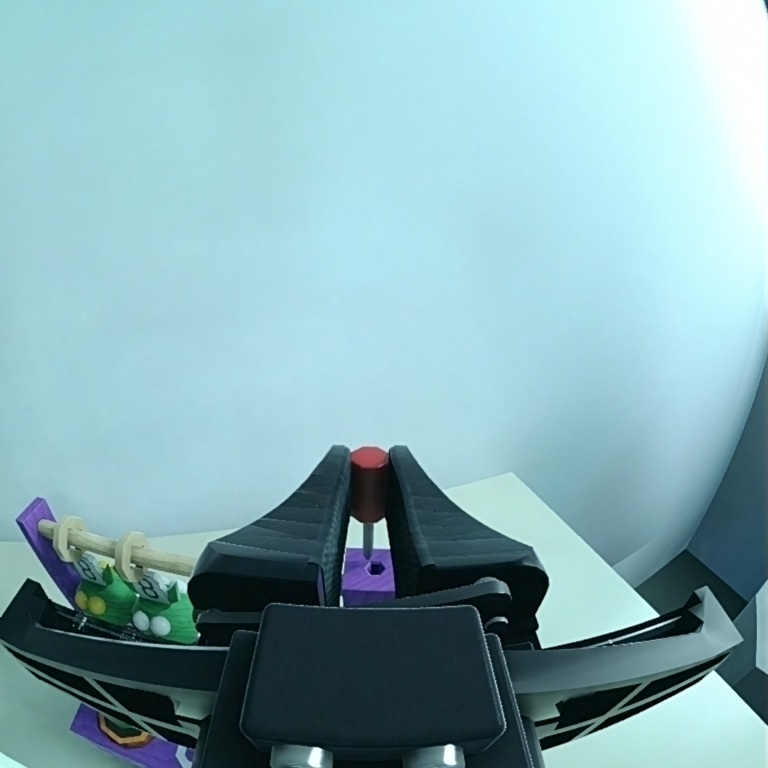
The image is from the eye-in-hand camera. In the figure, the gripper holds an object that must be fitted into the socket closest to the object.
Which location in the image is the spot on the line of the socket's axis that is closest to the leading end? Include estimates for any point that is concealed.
(374,563)

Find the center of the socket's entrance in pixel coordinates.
(374,568)

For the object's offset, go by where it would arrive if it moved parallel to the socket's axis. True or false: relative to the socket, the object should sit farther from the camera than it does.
False

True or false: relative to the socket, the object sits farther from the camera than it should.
True

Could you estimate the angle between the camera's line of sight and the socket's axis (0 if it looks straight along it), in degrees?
39°

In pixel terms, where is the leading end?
(367,558)

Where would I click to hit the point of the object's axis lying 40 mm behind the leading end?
(369,476)

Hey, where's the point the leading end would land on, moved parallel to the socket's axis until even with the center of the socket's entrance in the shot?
(367,562)

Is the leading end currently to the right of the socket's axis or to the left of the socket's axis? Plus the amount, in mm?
left, 3 mm

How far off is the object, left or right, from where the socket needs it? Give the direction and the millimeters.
3 mm left

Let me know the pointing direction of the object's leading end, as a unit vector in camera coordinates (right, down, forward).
[-0.04, 0.93, 0.37]

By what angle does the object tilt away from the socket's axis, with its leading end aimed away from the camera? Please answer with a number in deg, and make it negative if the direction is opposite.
-1

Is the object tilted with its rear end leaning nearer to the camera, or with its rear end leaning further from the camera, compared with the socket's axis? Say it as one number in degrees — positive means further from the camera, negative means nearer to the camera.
1
